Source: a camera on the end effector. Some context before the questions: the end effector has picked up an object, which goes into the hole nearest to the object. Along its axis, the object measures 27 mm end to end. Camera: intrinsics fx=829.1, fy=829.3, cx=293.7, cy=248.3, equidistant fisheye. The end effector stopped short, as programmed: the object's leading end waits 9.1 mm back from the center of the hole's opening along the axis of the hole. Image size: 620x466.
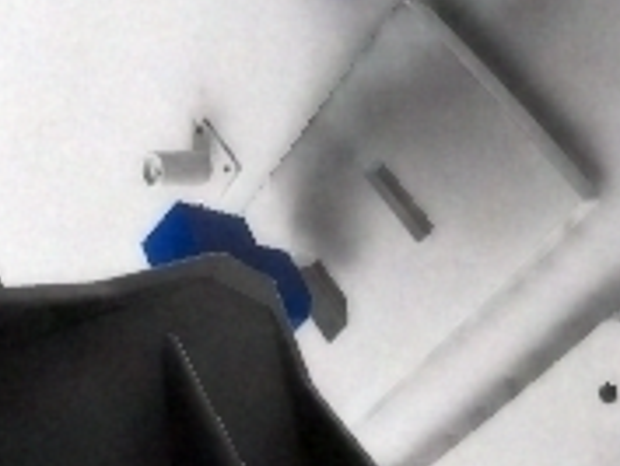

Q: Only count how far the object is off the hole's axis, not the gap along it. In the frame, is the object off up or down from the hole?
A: up
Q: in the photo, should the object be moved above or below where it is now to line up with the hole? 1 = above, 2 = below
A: 2
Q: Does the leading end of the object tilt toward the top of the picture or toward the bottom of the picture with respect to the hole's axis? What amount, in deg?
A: Down, 15°
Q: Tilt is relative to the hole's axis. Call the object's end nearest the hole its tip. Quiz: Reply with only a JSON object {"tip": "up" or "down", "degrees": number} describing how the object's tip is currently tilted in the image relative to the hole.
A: {"tip": "down", "degrees": 15}
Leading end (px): (286, 287)
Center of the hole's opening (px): (316, 291)
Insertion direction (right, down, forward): [0.66, -0.11, 0.74]
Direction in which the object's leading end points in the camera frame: [0.67, 0.15, 0.73]
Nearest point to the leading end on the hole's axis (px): (286, 299)
